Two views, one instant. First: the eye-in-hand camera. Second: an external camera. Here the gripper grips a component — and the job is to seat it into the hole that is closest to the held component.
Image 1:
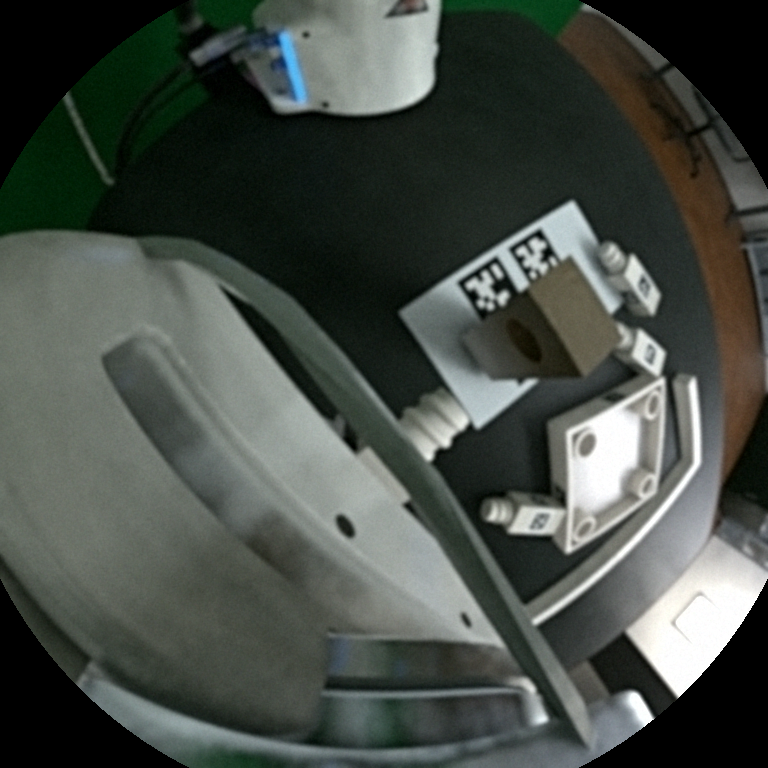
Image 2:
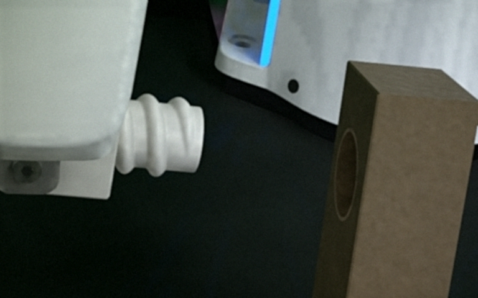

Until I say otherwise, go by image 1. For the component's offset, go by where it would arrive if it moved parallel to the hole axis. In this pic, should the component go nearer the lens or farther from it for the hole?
Farther
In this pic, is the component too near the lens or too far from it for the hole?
Too near
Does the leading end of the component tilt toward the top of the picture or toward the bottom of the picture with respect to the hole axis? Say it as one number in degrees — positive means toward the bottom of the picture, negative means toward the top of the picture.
-3
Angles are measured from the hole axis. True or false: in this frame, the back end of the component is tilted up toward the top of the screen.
False
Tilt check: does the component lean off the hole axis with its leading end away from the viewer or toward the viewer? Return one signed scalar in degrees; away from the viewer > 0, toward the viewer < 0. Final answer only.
1
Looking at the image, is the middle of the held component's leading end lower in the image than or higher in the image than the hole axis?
lower
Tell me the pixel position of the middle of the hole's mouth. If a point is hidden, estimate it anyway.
(524, 341)
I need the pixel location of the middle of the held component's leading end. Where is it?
(455, 404)
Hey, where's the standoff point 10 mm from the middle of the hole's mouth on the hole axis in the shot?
(509, 352)
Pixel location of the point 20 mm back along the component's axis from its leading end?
(419, 433)
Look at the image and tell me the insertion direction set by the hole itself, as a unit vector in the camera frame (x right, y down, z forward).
[0.81, -0.59, -0.04]
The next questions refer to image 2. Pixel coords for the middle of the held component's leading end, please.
(196, 139)
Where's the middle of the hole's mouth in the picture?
(345, 174)
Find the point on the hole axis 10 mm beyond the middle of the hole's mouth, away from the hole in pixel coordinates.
(314, 171)
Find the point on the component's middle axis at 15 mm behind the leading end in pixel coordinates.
(147, 135)
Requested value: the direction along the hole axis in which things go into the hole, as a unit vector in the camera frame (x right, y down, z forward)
[0.98, 0.08, 0.16]
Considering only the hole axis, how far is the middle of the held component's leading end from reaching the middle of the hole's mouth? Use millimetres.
47.7 mm
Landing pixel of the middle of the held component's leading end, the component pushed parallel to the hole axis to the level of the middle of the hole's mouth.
(351, 152)
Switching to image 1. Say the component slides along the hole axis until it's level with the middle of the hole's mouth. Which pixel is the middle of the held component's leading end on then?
(533, 343)
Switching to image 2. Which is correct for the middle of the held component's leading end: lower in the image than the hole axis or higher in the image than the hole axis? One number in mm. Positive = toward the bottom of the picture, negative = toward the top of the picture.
-6.7
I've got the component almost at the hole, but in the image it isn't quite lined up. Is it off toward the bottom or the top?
top
